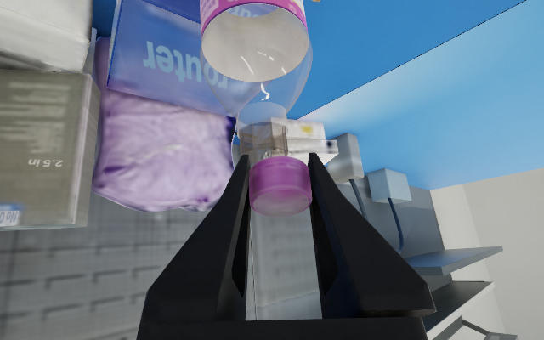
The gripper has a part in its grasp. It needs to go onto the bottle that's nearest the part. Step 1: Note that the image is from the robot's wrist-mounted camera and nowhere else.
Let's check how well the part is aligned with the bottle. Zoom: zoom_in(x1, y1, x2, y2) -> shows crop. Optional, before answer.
zoom_in(200, 120, 330, 250)
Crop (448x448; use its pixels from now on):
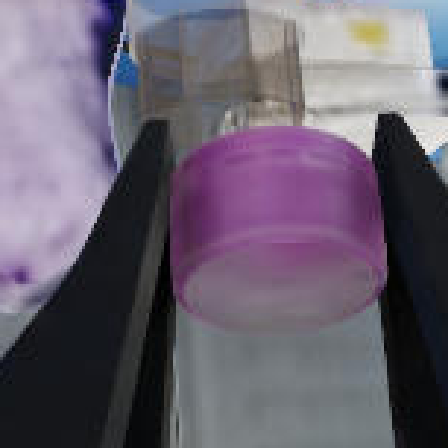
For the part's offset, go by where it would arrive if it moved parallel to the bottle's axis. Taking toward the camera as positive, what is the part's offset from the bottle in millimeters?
-3.3 mm
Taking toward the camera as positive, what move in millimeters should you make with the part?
3.3 mm
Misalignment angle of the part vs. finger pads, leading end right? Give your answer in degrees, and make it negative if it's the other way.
-2
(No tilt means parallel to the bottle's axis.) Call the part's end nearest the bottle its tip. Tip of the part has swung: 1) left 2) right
2
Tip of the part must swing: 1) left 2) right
1
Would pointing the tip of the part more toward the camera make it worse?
No
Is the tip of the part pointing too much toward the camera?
No
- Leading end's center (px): (272, 187)
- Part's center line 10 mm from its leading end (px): (277, 247)
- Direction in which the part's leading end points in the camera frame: [-0.05, -0.82, 0.58]
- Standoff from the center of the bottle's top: 9.4 mm
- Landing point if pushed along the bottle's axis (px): (266, 126)
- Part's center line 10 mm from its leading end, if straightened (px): (279, 255)
